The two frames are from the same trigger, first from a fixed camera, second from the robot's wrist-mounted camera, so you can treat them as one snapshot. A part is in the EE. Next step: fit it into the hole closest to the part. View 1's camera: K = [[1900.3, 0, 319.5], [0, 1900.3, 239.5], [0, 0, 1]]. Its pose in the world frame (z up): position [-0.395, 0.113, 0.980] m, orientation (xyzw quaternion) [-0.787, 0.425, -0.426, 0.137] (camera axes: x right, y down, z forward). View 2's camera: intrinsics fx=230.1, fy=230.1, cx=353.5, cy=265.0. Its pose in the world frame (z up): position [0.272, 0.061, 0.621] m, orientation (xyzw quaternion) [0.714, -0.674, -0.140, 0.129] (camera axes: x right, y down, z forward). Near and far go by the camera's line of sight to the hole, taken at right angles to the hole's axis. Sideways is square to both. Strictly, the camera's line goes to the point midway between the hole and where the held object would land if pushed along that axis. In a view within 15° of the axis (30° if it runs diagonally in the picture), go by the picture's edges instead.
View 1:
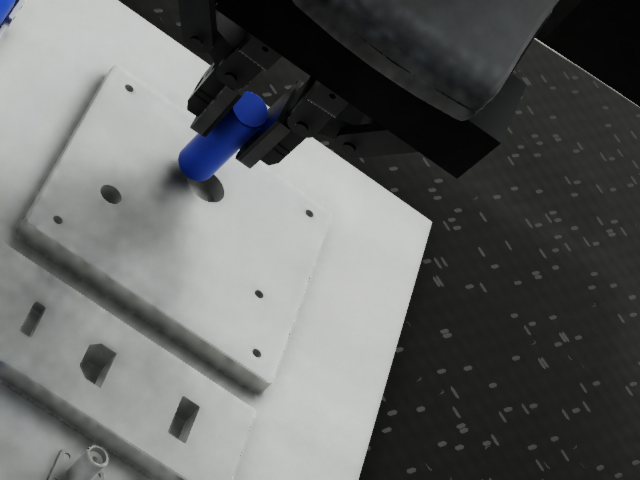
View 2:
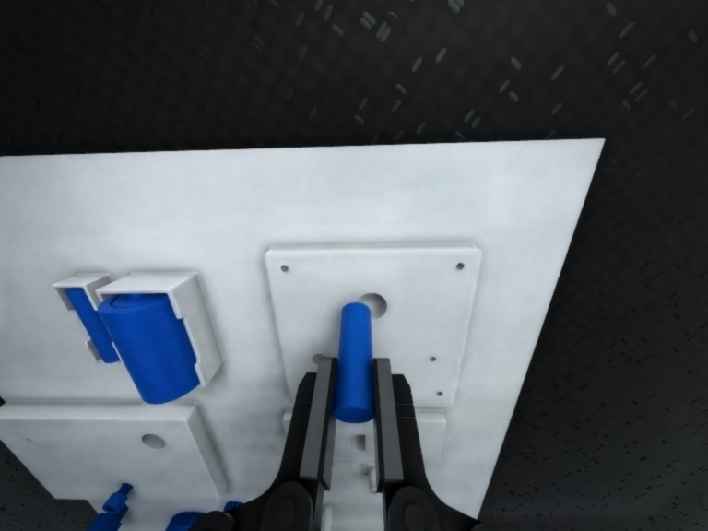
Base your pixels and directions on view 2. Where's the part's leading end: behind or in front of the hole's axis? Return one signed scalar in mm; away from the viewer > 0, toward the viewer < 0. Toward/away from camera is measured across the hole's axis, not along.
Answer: -0.6
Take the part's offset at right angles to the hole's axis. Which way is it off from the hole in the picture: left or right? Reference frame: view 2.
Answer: Left
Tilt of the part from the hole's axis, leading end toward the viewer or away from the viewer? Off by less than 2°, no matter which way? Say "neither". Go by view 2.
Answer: toward
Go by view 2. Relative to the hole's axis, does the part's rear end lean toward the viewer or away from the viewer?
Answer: away
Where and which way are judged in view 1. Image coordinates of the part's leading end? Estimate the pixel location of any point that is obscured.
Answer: [195, 163]
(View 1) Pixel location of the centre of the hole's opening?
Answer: [205, 184]
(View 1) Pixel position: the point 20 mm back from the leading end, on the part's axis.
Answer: [217, 142]
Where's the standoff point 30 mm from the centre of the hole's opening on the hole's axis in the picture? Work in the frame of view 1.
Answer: [245, 139]
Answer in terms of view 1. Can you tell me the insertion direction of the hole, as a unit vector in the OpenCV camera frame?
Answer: [-0.55, 0.58, 0.60]
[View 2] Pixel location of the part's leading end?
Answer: [355, 311]
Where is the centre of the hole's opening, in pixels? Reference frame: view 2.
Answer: [371, 307]
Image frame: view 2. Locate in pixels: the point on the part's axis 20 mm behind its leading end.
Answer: [355, 345]
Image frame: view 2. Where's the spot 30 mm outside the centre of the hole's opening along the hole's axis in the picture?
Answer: [374, 344]
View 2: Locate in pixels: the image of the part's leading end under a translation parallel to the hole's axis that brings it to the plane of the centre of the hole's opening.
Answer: [356, 306]
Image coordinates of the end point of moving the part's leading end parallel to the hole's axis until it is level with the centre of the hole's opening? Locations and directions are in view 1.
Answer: [188, 172]
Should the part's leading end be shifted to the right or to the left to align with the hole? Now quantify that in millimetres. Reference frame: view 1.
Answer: right, 8.4 mm
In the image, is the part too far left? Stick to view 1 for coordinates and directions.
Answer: Yes
